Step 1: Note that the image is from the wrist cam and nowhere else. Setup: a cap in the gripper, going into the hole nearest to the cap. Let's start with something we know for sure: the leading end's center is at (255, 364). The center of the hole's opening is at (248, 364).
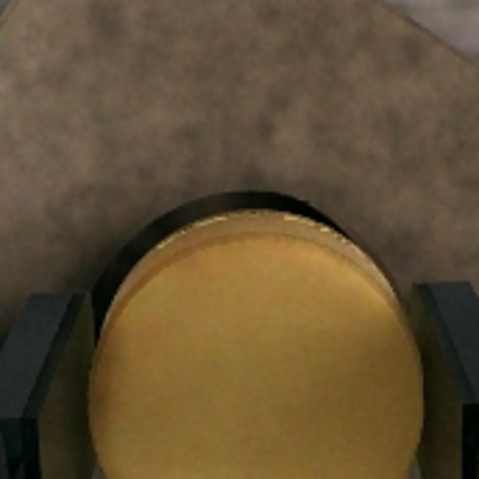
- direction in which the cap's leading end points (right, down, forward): [-0.04, -0.03, 1.00]
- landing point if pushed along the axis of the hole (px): (248, 357)

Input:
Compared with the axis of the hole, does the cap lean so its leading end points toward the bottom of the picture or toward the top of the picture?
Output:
up

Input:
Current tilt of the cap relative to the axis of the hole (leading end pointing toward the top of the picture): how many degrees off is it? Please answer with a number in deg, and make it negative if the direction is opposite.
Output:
+4

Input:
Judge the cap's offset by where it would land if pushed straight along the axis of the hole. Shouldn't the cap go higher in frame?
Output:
No

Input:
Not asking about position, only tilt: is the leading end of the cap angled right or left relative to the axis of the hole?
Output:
right
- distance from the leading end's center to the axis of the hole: 0.8 mm
